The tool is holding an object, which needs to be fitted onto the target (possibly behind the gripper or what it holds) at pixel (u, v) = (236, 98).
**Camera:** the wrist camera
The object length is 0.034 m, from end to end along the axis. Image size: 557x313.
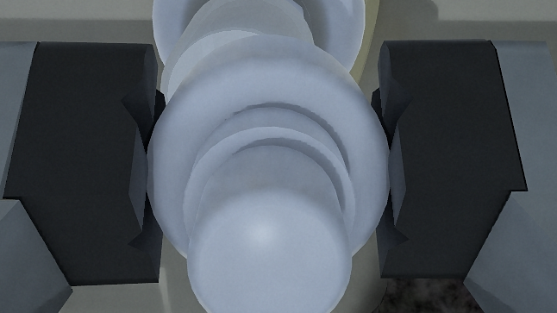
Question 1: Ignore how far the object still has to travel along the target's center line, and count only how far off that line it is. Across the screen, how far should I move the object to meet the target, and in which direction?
4.2 mm to the left
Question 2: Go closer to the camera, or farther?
Closer.
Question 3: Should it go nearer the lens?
Yes
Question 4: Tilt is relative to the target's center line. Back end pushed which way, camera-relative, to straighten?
Away from the camera.
